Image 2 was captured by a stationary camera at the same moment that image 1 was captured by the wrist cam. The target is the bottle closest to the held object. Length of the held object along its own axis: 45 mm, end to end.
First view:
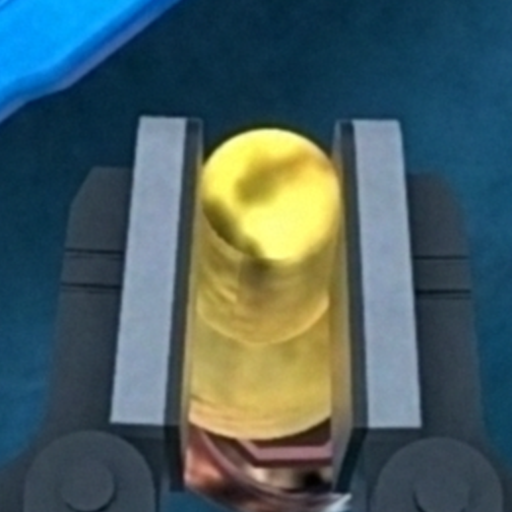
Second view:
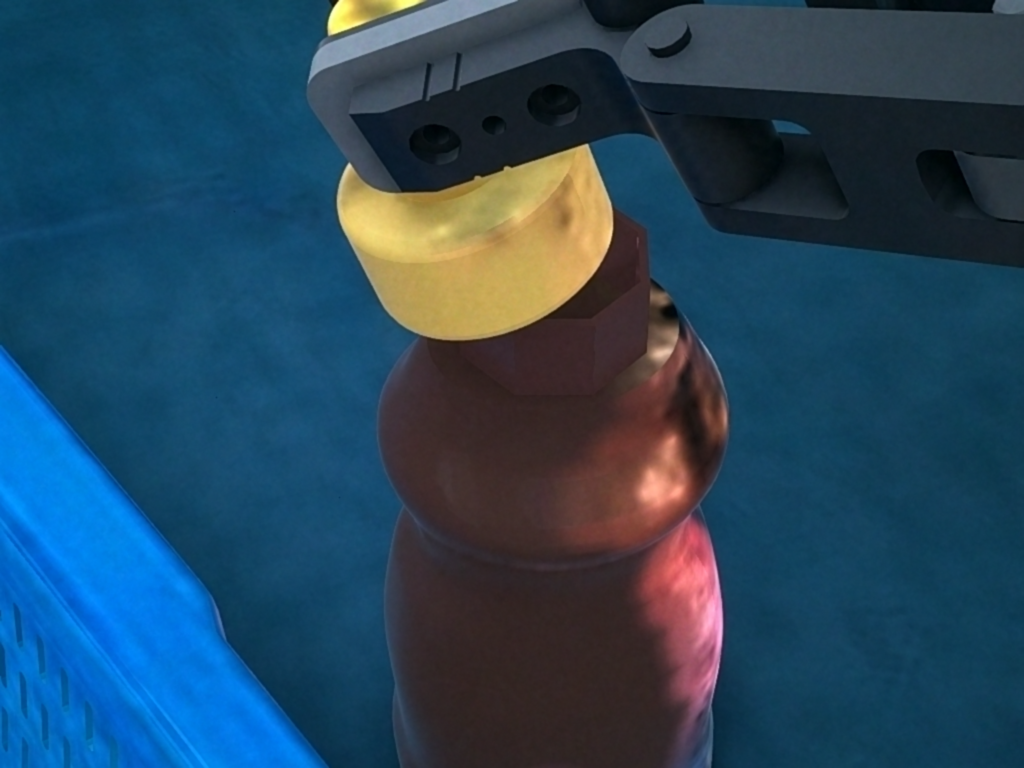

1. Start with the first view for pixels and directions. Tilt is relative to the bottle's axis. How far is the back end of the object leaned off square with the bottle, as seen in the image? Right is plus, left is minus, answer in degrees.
2°

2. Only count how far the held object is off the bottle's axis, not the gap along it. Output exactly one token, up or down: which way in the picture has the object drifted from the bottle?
up

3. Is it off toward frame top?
Yes

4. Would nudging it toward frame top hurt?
Yes

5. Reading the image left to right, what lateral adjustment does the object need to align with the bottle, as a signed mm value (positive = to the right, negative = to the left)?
+5.4 mm

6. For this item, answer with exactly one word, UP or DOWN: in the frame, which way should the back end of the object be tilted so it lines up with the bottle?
DOWN

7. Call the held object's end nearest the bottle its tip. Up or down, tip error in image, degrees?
Down 18°

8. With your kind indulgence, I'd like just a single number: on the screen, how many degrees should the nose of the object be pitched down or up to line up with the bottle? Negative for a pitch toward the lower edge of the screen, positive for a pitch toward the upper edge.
+18°
